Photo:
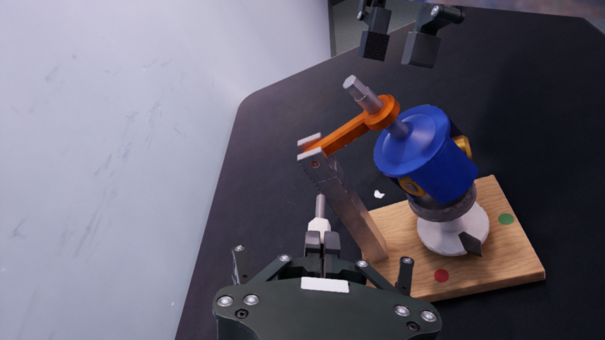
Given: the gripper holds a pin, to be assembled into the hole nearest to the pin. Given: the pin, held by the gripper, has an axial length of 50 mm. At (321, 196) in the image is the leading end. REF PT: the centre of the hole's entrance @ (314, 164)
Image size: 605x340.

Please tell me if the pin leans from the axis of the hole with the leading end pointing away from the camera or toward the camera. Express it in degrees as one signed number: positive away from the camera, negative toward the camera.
11
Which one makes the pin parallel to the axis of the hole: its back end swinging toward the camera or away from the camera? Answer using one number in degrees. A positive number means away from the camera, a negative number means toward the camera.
11
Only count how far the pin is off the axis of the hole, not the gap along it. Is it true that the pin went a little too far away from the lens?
Yes
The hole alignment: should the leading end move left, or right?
left
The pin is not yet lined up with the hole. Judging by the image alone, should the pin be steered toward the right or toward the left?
Toward the left
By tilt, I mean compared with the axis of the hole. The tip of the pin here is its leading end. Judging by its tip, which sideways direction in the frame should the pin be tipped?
Left
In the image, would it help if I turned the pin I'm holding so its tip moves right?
No
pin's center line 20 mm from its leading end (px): (320, 216)
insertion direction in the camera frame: [0.01, -0.71, 0.71]
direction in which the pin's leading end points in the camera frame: [0.07, -0.56, 0.82]
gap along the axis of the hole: 30.4 mm
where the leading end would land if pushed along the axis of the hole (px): (319, 166)
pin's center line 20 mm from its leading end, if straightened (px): (321, 220)
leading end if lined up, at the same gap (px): (315, 195)
